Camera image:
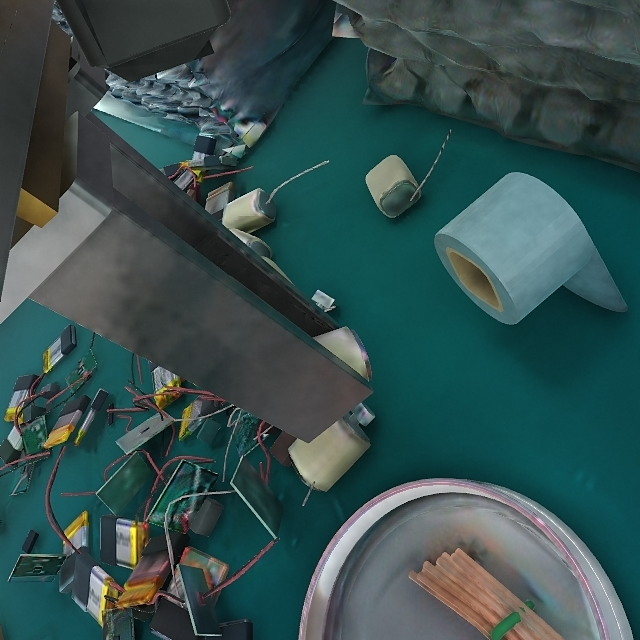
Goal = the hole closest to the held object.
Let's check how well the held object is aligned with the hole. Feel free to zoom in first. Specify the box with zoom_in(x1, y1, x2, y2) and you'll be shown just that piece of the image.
zoom_in(300, 200, 540, 440)
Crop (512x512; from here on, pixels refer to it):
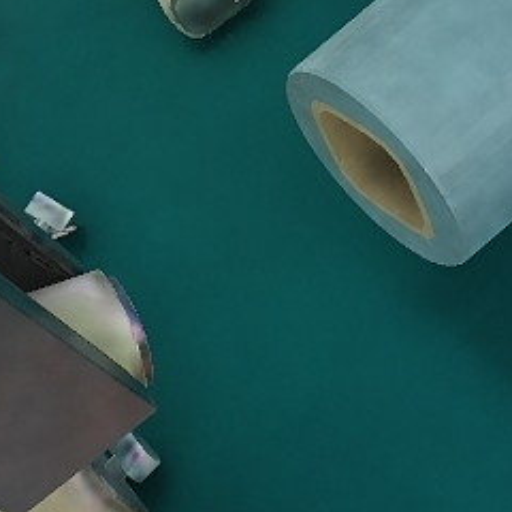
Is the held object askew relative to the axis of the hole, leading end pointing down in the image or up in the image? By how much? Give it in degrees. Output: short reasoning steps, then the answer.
Leading end at (135, 329)
10 mm back along its center line: (63, 355)
If it were straight, that would be at (76, 378)
The difference has a component of 26.0 px up in the image
At about 7.71 px/mm, that's 26.0 / 7.71 = 3.4 mm
Its back end leans asin(3.4 / 10) = 20° that way, so its leading end points down in the image
=> Down, 20°
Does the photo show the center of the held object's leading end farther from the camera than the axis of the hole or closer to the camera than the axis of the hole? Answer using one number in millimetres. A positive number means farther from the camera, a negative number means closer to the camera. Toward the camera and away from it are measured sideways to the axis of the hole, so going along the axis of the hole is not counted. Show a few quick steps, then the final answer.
Leading end at (135, 329), hole at (371, 169)
Gap along the axis ≈ 36.1 mm
Pushed straight in, it lands at (343, 153)
Its miss has a component of 10.3 px farther from the camera
Scale that way ≈ 2.24 px/mm
Offset = 10.3 / 2.24 = 4.6 mm
=> 4.6
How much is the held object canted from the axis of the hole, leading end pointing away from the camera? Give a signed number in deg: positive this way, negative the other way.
5
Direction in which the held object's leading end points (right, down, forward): [0.94, -0.34, 0.09]
